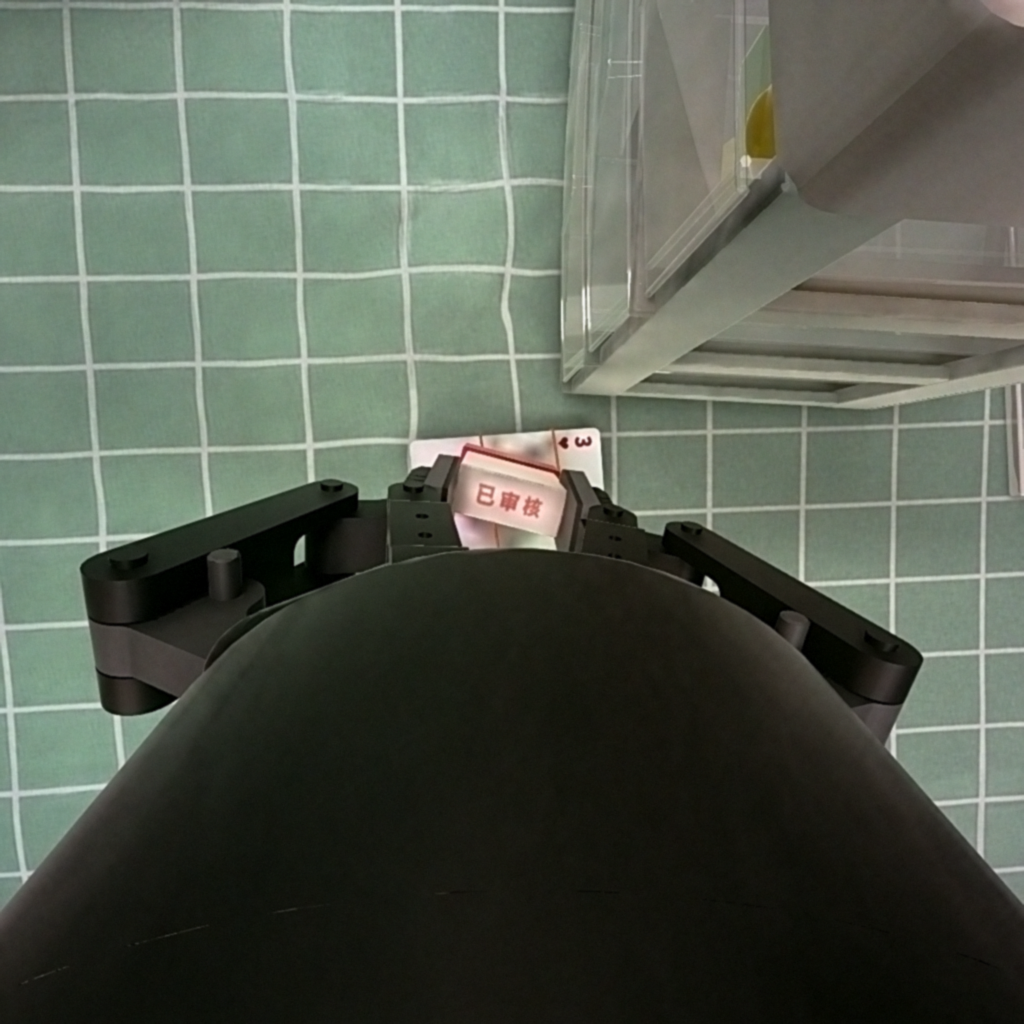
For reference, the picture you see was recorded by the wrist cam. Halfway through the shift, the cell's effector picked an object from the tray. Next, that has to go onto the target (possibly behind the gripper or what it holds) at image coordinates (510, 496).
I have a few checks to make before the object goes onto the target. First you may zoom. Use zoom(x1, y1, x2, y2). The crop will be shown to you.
zoom(310, 210, 740, 640)
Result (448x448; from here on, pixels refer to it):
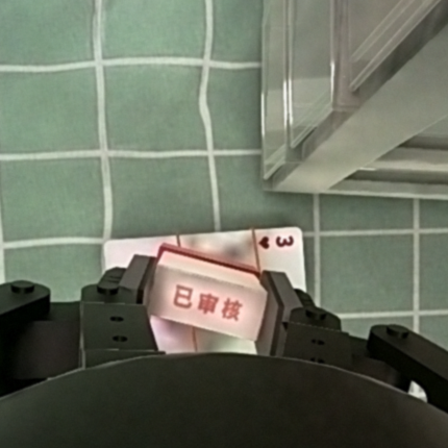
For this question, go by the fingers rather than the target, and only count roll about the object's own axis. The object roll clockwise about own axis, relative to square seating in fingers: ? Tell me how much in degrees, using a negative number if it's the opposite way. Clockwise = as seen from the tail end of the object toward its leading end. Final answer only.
8
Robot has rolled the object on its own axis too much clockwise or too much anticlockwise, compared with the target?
clockwise
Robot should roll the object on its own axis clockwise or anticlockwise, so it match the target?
anticlockwise
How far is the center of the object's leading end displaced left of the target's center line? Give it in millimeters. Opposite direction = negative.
2.9
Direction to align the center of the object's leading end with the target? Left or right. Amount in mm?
Right, 2.9 mm
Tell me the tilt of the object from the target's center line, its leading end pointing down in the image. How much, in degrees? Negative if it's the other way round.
-7
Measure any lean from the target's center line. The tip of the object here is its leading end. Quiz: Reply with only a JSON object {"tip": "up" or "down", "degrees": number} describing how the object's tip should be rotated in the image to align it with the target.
{"tip": "down", "degrees": 7}
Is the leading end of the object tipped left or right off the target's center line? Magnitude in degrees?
Right, 1 degree
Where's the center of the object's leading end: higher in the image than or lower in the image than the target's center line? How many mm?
Higher, 9.7 mm
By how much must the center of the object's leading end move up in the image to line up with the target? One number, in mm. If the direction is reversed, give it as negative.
-9.7
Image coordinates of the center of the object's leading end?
(203, 275)
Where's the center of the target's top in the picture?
(208, 298)
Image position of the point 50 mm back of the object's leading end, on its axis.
(206, 295)
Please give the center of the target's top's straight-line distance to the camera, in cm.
24.2 cm
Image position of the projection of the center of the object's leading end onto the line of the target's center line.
(210, 300)
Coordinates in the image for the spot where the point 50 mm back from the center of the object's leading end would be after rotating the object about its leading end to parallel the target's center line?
(210, 275)
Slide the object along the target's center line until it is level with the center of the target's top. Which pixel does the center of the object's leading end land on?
(201, 276)
